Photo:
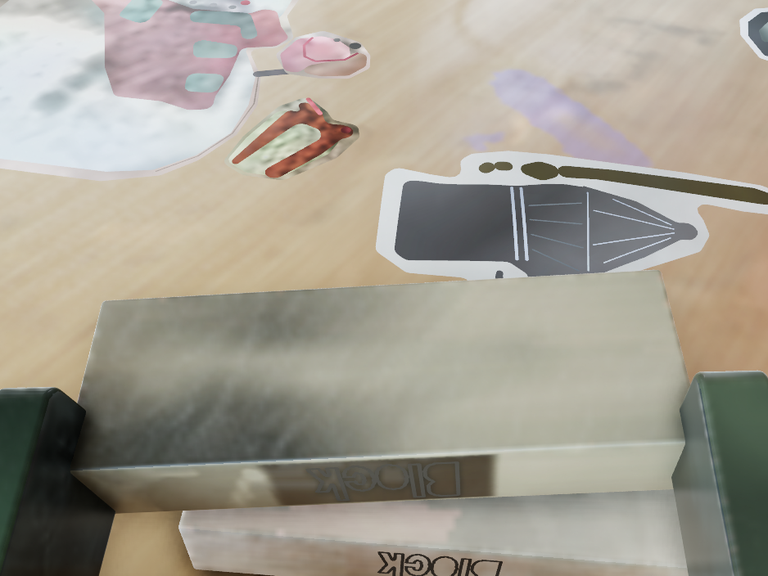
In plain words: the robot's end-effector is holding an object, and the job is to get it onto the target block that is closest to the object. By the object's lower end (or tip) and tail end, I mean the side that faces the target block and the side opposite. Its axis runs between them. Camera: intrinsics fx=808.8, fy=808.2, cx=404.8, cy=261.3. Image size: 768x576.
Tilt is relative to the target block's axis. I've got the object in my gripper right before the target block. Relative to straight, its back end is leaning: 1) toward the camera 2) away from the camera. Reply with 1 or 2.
1
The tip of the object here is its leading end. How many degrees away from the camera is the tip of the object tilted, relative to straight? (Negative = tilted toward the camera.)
7°
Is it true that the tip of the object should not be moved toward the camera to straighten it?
No
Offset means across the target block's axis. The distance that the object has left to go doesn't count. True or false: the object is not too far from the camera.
True
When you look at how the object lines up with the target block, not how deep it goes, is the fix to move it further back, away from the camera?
Yes
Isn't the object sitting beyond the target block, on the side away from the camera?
No
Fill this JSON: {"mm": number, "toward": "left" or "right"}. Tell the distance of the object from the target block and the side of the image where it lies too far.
{"mm": 8.5, "toward": "left"}
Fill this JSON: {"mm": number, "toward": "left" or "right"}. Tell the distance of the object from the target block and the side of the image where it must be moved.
{"mm": 8.5, "toward": "right"}
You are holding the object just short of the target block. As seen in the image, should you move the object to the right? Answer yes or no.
Yes
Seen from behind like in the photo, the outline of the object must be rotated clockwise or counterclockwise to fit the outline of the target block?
clockwise
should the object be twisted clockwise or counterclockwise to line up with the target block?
clockwise
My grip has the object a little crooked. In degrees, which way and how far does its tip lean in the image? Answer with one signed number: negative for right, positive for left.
-5°
